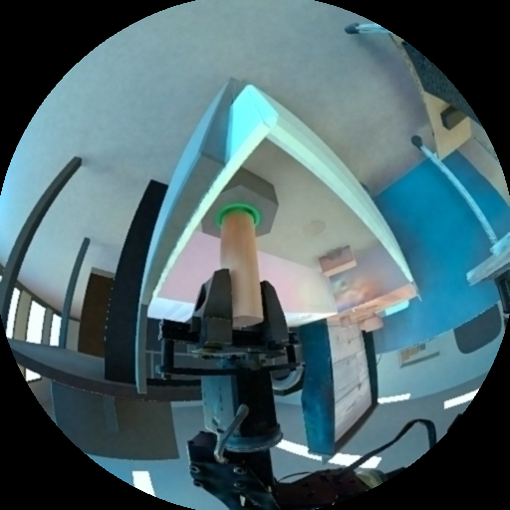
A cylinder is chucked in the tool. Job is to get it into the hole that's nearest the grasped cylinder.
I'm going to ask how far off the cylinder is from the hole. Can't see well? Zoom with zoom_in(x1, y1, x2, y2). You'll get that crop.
zoom_in(140, 170, 320, 350)
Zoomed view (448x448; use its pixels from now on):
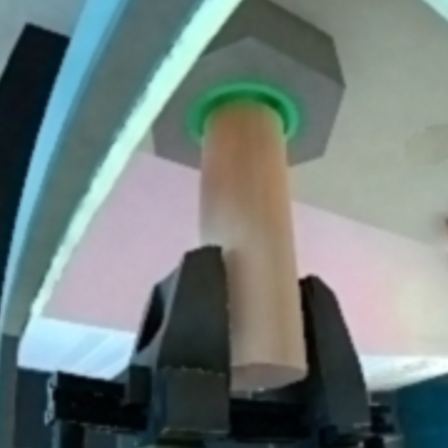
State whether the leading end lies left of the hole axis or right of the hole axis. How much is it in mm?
0 mm
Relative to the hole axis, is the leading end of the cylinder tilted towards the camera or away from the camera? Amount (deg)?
4° away
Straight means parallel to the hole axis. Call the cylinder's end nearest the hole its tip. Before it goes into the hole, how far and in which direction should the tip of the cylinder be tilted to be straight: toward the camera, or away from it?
4° toward the camera
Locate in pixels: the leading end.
(243, 130)
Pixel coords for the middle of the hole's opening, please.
(243, 123)
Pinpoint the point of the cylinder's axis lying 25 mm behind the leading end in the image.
(244, 183)
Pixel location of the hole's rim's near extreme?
(241, 89)
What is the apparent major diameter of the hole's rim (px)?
94
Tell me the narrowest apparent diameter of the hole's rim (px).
63
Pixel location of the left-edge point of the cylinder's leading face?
(203, 131)
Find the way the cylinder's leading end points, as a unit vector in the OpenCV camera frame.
[-0.07, -0.82, 0.57]
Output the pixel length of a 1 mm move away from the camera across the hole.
1.8
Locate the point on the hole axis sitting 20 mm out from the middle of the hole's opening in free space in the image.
(245, 167)
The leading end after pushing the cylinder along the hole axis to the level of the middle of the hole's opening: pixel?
(243, 123)
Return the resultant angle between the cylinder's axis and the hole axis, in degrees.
4
